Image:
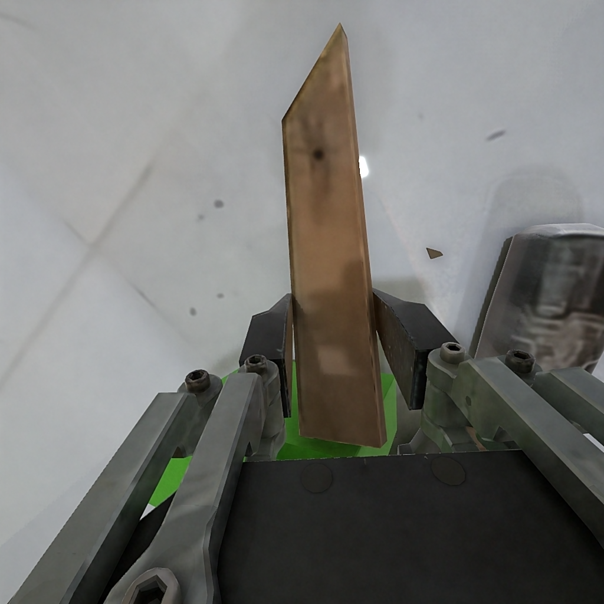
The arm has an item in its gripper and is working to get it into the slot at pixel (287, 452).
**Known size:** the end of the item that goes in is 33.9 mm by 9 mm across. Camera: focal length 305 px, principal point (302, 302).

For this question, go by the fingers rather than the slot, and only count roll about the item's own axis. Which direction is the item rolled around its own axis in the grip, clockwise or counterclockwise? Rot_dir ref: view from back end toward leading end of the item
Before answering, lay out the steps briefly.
Across its leading end, its midline runs from (304, 436) to (384, 445)
Square in the fingers, that would run from (298, 443) to (384, 438)
So it's rolled about 29° clockwise
Answer: Clockwise
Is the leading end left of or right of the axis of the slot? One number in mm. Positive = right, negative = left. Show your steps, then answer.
Leading end at (341, 440), slot at (287, 452)
Gap along the axis ≈ 5.0 mm
Pushed straight in, it lands at (342, 451)
Its miss has a component of 54.9 px right
Scale that way ≈ 2.5 px/mm
Offset = 54.9 / 2.5 = 22.0 mm
Answer: 22.0
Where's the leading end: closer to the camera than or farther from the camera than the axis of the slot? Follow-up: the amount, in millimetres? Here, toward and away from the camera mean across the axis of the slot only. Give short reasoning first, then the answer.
Leading end at (341, 440), slot at (287, 452)
Gap along the axis ≈ 5.0 mm
Pushed straight in, it lands at (342, 451)
Its miss has a component of 3.9 px closer to the camera
Scale that way ≈ 1.69 px/mm
Offset = 3.9 / 1.69 = 2.3 mm
Answer: 2.3 mm closer
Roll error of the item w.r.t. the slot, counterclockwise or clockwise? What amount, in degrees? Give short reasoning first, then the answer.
Across its leading end, its midline runs from (304, 436) to (384, 445)
Matched to the slot, that would run from (304, 437) to (384, 444)
So it's rolled about 2° clockwise
Answer: 2° clockwise
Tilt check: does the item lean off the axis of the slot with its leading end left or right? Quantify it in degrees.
1° left
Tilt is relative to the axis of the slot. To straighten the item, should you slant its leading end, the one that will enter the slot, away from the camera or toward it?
away
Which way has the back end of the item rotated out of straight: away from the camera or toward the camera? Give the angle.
Away from the camera, 20°
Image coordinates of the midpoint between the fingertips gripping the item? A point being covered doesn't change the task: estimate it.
(329, 296)
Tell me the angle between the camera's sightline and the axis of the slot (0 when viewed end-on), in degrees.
53
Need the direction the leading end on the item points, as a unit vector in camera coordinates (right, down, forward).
[0.06, 0.99, -0.15]
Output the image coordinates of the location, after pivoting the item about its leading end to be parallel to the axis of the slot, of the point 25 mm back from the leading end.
(338, 381)
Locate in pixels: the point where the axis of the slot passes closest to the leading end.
(286, 441)
